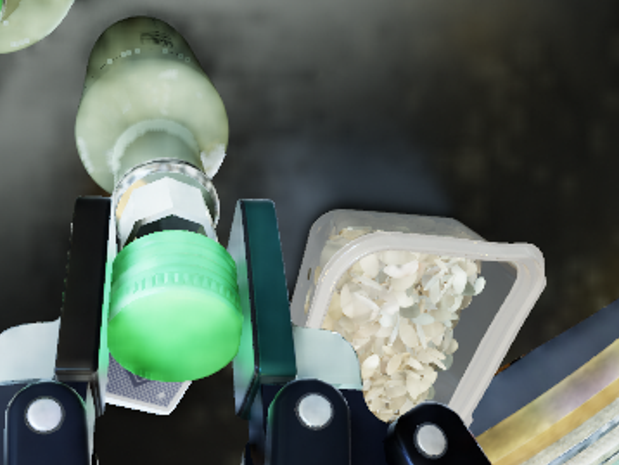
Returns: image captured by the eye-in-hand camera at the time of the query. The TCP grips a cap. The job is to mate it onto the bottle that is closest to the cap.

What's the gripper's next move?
Tilt the cap's back end 4° right and 5° to the near side, pivoting on its leading end. Shift the cap 1.8 mm to the near side. Then slide it straight on.
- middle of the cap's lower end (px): [172, 277]
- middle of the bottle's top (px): [170, 251]
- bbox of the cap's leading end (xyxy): [108, 225, 236, 322]
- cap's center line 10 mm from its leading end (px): [174, 313]
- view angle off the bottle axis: 33°
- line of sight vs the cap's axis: 41°
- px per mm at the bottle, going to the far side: 4.1
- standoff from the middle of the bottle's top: 6.6 mm
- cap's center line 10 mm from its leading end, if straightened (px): [177, 309]
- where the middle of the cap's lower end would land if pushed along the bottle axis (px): [170, 259]
